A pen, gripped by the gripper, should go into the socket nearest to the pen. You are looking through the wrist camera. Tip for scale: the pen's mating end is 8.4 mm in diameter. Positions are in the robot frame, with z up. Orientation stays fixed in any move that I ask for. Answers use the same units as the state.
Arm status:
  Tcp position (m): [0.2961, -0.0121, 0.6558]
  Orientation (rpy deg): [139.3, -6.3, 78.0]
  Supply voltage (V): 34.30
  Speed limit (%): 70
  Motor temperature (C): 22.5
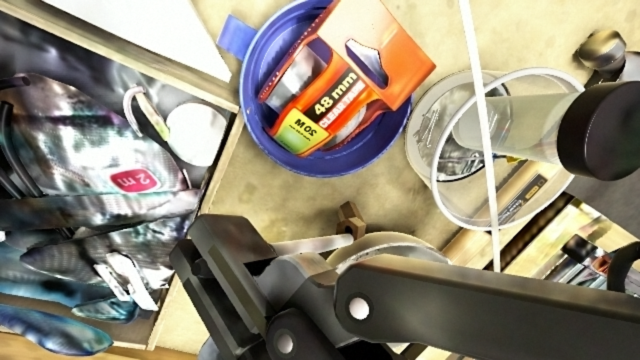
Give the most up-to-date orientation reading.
[139.3, -6.3, 78.0]
